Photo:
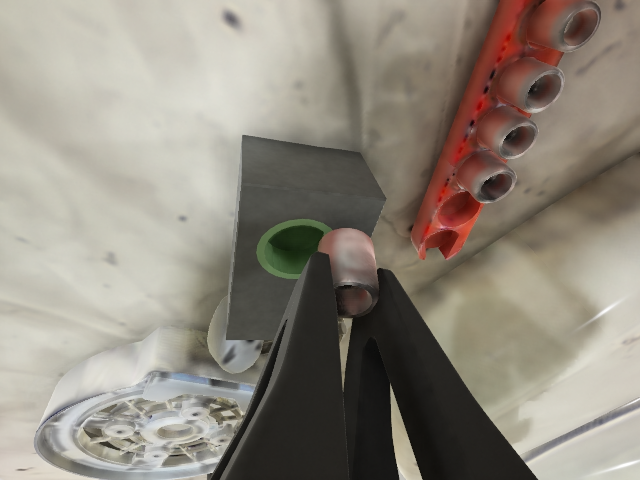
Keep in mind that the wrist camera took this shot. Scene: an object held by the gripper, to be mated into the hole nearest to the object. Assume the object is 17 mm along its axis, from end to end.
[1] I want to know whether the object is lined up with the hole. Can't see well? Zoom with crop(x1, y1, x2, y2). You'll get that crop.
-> crop(240, 100, 480, 340)
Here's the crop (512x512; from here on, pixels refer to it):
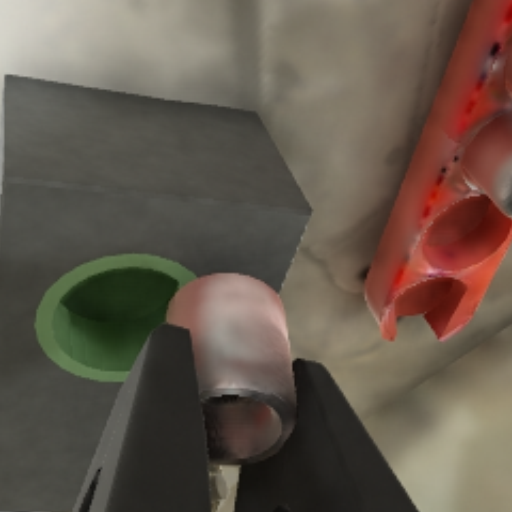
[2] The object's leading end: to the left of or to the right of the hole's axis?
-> right
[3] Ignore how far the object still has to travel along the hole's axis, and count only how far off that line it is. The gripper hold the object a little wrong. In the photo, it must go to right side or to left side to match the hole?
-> Left side
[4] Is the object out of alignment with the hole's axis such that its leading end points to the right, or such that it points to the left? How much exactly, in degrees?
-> 10° right
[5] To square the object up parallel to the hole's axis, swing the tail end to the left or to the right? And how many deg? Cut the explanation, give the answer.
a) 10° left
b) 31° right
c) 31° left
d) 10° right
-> d
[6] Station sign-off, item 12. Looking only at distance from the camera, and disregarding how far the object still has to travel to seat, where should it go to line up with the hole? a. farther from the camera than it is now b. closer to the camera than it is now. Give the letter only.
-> a
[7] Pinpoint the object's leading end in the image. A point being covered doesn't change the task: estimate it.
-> x=224, y=318
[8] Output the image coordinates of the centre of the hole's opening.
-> x=124, y=322
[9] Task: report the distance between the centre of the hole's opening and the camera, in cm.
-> 9.3 cm
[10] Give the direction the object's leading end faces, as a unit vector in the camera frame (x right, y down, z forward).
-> [0.01, -0.65, 0.76]
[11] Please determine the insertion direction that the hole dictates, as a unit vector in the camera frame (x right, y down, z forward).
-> [-0.17, -0.64, 0.75]
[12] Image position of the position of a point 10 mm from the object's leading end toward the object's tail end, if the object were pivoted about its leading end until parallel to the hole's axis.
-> x=245, y=379
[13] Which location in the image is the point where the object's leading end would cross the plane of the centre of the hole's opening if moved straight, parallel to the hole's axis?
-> x=213, y=282
